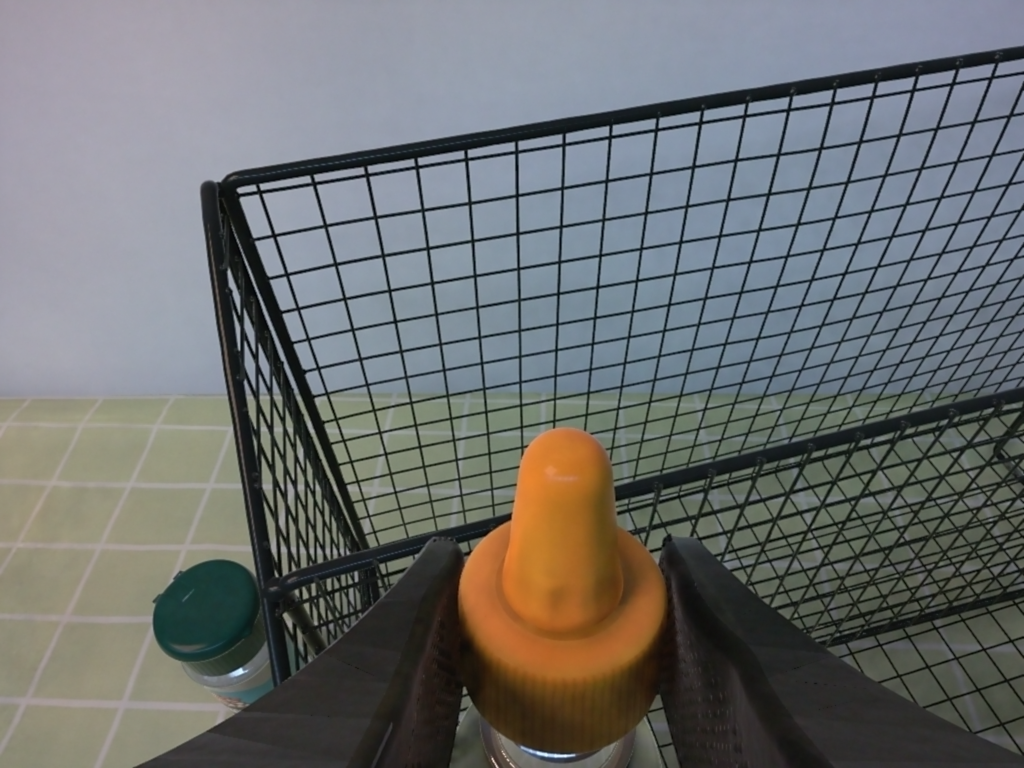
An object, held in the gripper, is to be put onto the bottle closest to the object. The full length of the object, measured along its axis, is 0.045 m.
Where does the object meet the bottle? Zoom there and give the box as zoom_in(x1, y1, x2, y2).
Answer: zoom_in(320, 308, 780, 768)
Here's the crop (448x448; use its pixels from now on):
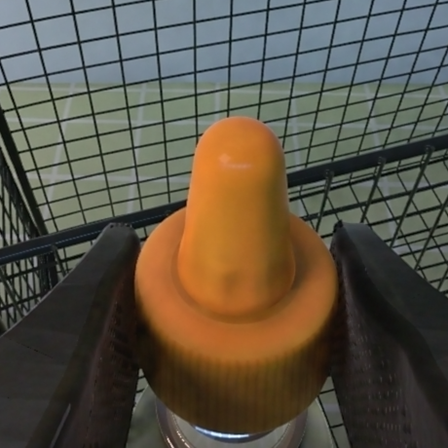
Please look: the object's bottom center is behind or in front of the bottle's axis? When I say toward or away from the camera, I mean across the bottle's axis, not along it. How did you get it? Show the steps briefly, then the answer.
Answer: Bottom at x=233, y=339, bottle at x=231, y=392
Gap along the axis ≈ 37.7 mm
Pushed straight on, it lands at x=230, y=406
Its miss has a component of 14.1 px toward the viewer
Scale that way ≈ 5.18 px/mm
Offset = 14.1 / 5.18 = 2.7 mm
So: in front
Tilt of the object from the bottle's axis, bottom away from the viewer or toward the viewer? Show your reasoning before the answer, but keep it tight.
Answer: If it were straight, the object would be seen about 20° from end-on
It's seen about 33° from end-on
Its tail end leans 33 - 20 = 13° away from the viewer, so its bottom points toward the viewer
So: toward
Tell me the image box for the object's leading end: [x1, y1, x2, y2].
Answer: [137, 262, 331, 437]
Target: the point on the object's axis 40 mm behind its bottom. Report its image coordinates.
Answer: x=239, y=157
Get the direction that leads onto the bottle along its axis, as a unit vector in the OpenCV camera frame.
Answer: [0.03, 0.66, 0.75]
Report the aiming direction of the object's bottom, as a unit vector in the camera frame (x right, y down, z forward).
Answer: [0.02, 0.82, 0.58]
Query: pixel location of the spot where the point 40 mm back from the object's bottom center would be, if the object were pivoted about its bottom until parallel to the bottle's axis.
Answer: x=240, y=216
